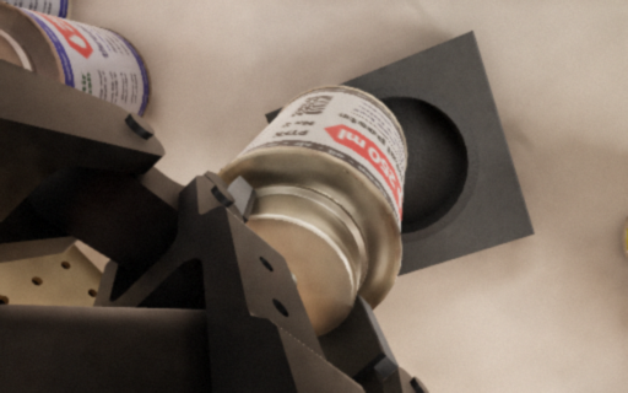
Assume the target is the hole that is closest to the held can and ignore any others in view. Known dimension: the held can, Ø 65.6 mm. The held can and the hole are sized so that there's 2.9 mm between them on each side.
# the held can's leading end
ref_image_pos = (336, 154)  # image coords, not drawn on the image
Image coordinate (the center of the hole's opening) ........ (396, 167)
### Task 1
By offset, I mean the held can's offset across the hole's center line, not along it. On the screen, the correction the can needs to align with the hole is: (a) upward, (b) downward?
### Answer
(b) downward
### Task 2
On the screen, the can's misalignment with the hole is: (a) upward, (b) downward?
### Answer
(a) upward
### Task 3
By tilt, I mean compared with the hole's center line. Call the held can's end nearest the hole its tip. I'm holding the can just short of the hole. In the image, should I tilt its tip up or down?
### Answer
Down
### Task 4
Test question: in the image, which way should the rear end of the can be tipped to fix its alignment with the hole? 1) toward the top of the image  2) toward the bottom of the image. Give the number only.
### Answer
1
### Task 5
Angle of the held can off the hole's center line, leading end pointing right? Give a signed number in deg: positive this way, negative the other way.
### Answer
+5.9
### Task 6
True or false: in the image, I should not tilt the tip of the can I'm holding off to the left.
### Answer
False
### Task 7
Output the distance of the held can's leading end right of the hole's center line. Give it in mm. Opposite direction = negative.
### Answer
-30
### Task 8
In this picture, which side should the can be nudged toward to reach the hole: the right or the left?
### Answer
It should be nudged toward the right.
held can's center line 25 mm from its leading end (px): (326, 176)
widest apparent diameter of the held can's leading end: 139 px
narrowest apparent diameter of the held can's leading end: 128 px
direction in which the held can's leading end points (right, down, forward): [0.21, -0.45, 0.87]
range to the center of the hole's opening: 22.6 cm
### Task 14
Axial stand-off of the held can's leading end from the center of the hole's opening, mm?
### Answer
Hard to tell from nearly end-on: roughly 9 to 33 mm. A side view would settle it.
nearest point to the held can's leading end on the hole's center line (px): (399, 174)
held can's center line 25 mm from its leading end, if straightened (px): (332, 162)
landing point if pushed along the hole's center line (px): (338, 149)
